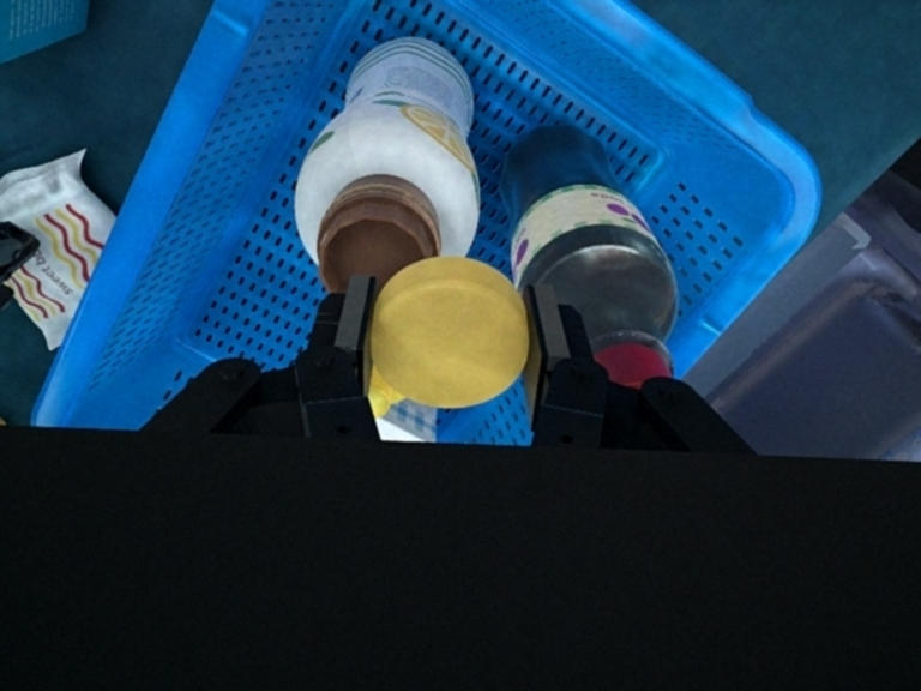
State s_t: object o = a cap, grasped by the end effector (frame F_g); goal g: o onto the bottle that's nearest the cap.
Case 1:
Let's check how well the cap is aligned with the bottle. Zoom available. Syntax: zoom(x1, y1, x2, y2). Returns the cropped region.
zoom(160, 0, 620, 460)
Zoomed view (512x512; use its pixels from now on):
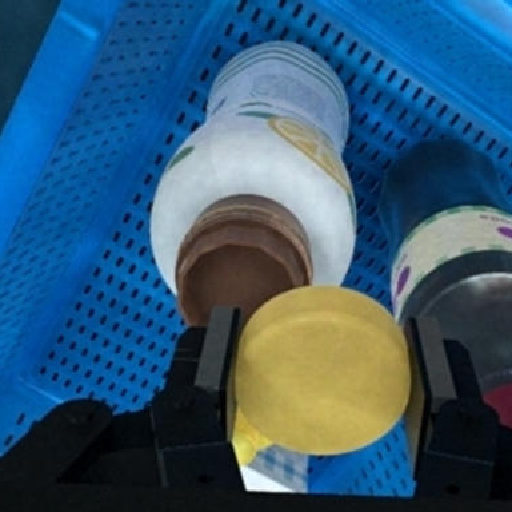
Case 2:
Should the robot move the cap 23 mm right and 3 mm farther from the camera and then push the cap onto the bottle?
Not yet. That move goes the wrong way. Swing the cap's back end 7° closer to the camera, pivoting on its leading end. Shift the cap 23 mm left and 3 mm farther from the camera. Then slide it straight on.
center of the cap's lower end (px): (323, 356)
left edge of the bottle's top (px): (175, 290)
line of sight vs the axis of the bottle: 25°
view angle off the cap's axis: 35°
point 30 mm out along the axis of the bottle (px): (227, 350)
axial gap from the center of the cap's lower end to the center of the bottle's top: 33 mm
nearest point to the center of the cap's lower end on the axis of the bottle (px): (226, 357)
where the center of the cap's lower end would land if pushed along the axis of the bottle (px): (323, 297)
